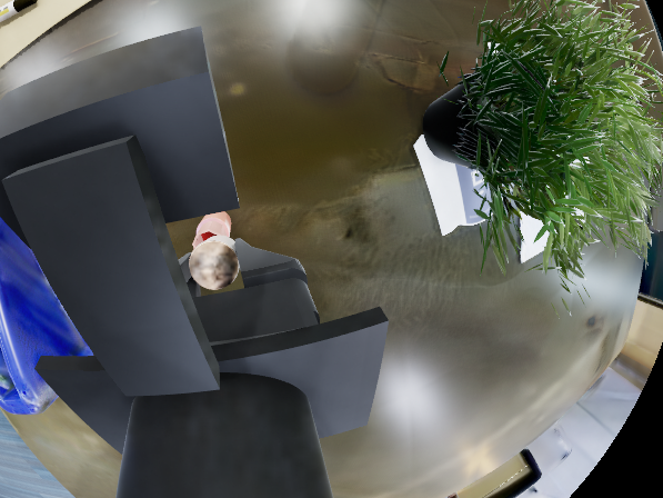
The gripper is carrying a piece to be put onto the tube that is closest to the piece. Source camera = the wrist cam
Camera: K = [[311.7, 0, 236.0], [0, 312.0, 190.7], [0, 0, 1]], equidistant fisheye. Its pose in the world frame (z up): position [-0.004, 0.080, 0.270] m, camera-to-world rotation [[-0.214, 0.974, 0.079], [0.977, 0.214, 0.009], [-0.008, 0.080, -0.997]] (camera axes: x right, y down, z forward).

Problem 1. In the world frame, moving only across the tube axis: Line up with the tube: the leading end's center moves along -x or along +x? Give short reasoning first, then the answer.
Move right ≈ -9.1 mm, along [0.07, 1.00, 0.00]
Move farther from the camera ≈ -2.7 mm, along [1.00, -0.07, 0.00]
x: -9.1 × 0.07 + -2.7 × 1.0 = -3.3 mm
Answer: -x
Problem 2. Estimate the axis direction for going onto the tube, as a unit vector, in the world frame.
[0.00, 0.00, -1.00]
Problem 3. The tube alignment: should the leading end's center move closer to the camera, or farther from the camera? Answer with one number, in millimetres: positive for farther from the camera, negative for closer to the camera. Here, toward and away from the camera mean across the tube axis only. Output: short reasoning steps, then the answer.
Leading end at (220, 255), tube at (208, 244)
Gap along the axis ≈ 6.9 mm
Pushed straight on, it lands at (220, 252)
Its miss has a component of 4.0 px farther from the camera
Scale that way ≈ 1.5 px/mm
Offset = 4.0 / 1.5 = 2.7 mm
Answer: -2.7
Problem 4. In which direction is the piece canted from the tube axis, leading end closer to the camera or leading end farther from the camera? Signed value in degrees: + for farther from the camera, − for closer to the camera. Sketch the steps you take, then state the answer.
Leading end at (220, 255)
30 mm back along its center line: (214, 263)
If it were straight, that would be at (217, 271)
The difference has a component of 7.1 px closer to the camera
At about 1.78 px/mm, that's 7.1 / 1.78 = 4.0 mm
Its back end leans asin(4.0 / 30) = 8° that way, so its leading end points farther from the camera
Answer: 8
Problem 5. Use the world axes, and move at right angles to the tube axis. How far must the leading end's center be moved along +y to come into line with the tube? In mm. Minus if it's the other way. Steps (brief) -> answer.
Move right ≈ -9.1 mm, along [0.07, 1.00, 0.00]
Move farther from the camera ≈ -2.7 mm, along [1.00, -0.07, 0.00]
y: -9.1 × 1.0 + -2.7 × -0.07 = -8.9 mm
Answer: -8.9
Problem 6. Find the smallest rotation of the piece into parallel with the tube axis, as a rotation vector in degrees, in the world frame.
[-4, 8, 0]
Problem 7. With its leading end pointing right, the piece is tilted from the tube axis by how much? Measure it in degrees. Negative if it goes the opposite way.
4
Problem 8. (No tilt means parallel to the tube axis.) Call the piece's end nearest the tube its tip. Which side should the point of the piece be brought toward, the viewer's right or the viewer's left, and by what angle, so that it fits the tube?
The viewer's left, 4°
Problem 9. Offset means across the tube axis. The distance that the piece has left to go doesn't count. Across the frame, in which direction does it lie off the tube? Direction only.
right
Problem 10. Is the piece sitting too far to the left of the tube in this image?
No
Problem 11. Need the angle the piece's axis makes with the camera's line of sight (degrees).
10
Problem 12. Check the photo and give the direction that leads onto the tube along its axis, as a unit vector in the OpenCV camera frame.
[0.01, -0.08, 1.00]
